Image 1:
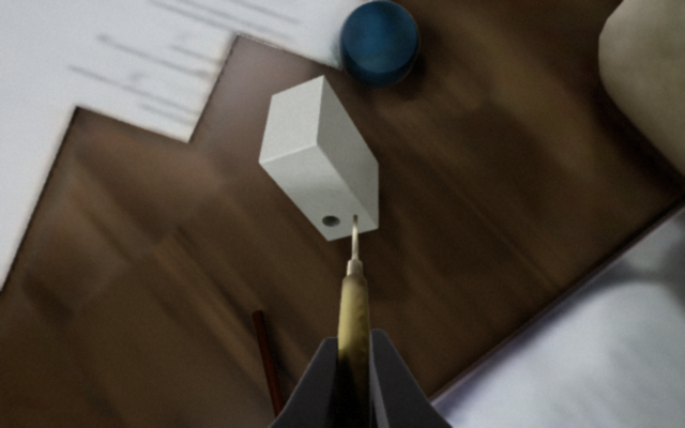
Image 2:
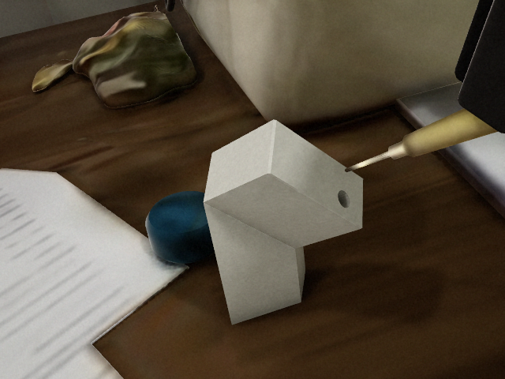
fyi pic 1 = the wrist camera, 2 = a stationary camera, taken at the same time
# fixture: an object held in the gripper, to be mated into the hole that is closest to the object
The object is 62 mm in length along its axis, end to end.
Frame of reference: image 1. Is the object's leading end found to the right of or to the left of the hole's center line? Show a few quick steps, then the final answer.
Leading end at (355, 214), hole at (331, 221)
Gap along the axis ≈ 0.9 mm
Pushed straight in, it lands at (355, 211)
Its miss has a component of 23.9 px to the right
Scale that way ≈ 3.33 px/mm
Offset = 23.9 / 3.33 = 7.2 mm
Answer: Right

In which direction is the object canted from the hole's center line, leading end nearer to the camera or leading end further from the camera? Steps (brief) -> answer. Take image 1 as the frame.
Leading end at (355, 214)
50 mm back along its center line: (354, 386)
If it were straight, that would be at (349, 384)
The difference has a component of 1.9 px further from the camera
At about 1.46 px/mm, that's 1.9 / 1.46 = 1.3 mm
Its tail end leans asin(1.3 / 50) = 1° that way, so its leading end points nearer to the camera
Answer: Nearer

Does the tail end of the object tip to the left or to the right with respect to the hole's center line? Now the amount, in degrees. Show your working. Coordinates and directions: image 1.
Leading end at (355, 214)
50 mm back along its center line: (354, 386)
If it were straight, that would be at (349, 384)
The difference has a component of 4.9 px to the right
At about 4.29 px/mm, that's 4.9 / 4.29 = 1.1 mm
Its tail end leans asin(1.1 / 50) = 1° that way, so its leading end points to the left
Answer: Right, 1 degree

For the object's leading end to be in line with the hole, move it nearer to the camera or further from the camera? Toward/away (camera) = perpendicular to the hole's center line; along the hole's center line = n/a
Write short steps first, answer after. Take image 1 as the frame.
Image 1: leading end at (355, 214), hole at (331, 221)
Image 2: leading end at (344, 171), hole at (343, 199)
Let g be the gap along the axis, d the offset away from image 1's camera, and s the offset to the right in image 1
s ≈ 7.2 mm
In image 1 it looks -2.6 mm out along the axis: 0.8 g + 0.6 d - 0.02 s = -2.6
In image 2 it looks -7.9 mm across the axis (down is positive): 0.9 d - 0.44 s = -7.9
Solving: g = 0.9 mm, d = -5.3 mm
Answer: Further
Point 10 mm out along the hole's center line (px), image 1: (329, 248)
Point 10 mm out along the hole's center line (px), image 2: (371, 189)
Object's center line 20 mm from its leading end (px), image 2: (402, 149)
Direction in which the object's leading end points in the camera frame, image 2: [-0.70, 0.29, 0.65]
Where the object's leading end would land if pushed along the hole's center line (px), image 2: (342, 172)

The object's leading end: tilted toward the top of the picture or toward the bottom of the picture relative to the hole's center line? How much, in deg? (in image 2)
Up, 1 degree
